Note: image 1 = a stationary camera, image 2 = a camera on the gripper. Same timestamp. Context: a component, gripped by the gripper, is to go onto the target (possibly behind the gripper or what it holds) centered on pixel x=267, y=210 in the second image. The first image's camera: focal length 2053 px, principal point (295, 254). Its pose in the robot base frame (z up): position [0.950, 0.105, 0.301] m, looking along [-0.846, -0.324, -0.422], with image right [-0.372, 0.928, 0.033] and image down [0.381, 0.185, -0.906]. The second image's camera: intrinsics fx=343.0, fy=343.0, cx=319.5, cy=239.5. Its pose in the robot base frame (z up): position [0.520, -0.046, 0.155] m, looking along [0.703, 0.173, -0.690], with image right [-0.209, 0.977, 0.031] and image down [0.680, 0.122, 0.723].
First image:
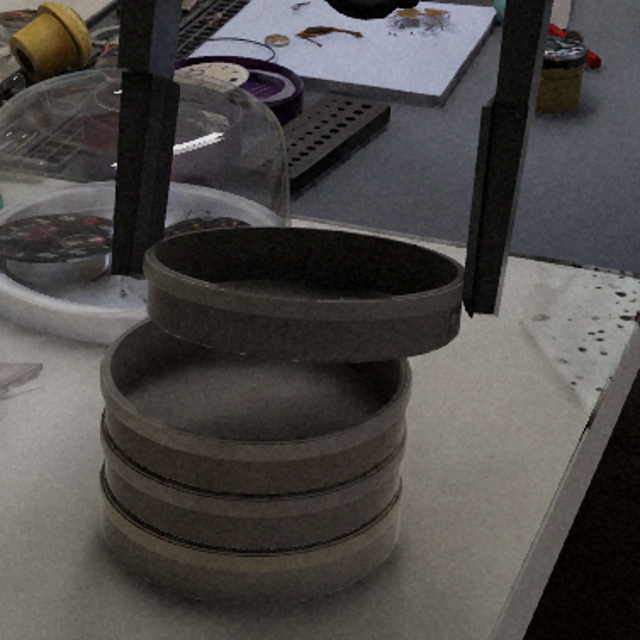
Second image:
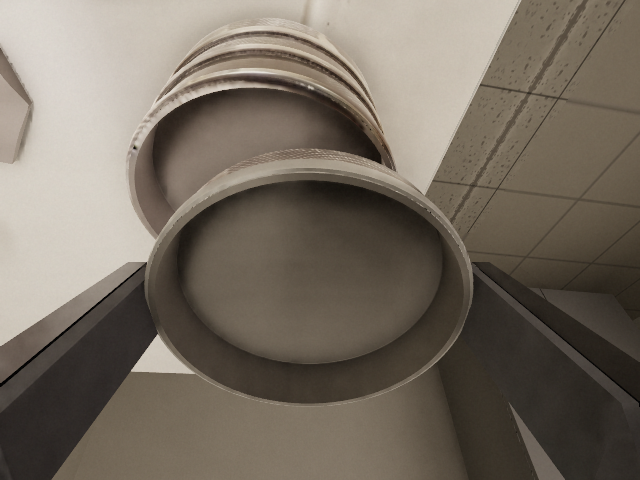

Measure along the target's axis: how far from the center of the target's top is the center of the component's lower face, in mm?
16.5 mm
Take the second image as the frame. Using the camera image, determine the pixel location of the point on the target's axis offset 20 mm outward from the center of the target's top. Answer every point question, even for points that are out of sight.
(260, 271)
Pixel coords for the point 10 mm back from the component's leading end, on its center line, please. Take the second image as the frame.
(311, 308)
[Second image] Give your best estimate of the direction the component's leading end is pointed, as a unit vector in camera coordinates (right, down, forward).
[-0.03, -0.56, 0.83]
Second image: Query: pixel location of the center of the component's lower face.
(311, 279)
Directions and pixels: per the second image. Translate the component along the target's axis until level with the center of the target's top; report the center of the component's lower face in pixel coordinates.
(310, 231)
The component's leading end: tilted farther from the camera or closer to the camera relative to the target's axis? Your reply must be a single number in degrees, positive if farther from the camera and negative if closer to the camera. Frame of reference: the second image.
12
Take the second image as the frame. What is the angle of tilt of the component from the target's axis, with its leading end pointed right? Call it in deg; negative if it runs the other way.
1
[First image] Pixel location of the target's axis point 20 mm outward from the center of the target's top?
(259, 283)
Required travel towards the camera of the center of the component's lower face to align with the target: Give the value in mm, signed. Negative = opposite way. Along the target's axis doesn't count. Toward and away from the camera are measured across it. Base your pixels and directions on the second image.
6.9
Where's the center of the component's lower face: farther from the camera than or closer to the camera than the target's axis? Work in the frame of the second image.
farther
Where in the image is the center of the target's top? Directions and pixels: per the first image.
(256, 365)
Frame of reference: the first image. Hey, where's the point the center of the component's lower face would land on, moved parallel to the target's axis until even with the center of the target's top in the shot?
(300, 388)
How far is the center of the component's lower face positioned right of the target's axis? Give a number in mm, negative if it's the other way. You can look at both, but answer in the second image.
11.8
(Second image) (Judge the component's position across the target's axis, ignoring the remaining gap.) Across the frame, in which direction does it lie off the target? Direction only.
right
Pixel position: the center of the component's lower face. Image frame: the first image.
(302, 320)
